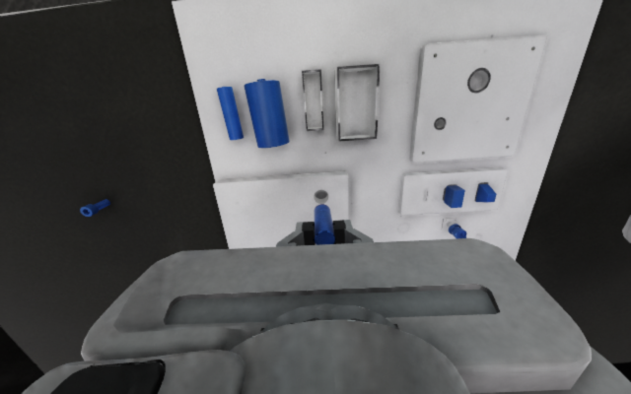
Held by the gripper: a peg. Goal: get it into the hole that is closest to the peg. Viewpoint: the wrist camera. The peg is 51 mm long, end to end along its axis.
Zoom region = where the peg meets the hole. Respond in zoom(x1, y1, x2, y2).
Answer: zoom(250, 160, 350, 260)
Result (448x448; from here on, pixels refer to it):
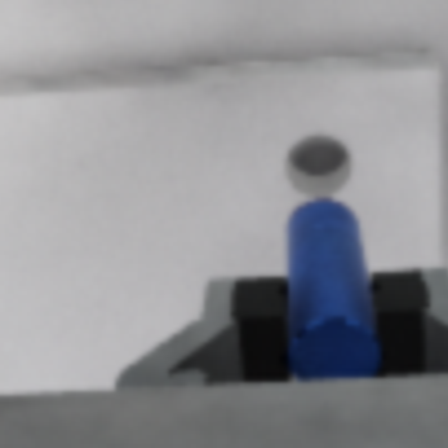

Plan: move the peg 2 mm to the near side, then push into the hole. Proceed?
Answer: No. That move goes the wrong way. Shift the peg 2 mm to the far side. Then guide it straight in.

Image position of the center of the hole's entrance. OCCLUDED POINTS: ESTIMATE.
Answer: (318, 166)

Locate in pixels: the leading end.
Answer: (322, 230)

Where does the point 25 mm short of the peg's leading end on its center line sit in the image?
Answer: (327, 285)

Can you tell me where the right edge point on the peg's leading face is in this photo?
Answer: (360, 227)

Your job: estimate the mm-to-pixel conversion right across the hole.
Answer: 3.9

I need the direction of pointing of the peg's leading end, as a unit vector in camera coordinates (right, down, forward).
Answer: [-0.01, -0.37, 0.93]

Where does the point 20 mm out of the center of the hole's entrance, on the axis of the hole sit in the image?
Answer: (321, 198)

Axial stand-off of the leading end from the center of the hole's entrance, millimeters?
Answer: Hard to tell at this size: about 22 to 49 mm. A closer look would help.

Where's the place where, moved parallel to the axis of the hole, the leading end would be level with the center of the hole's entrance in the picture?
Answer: (316, 159)
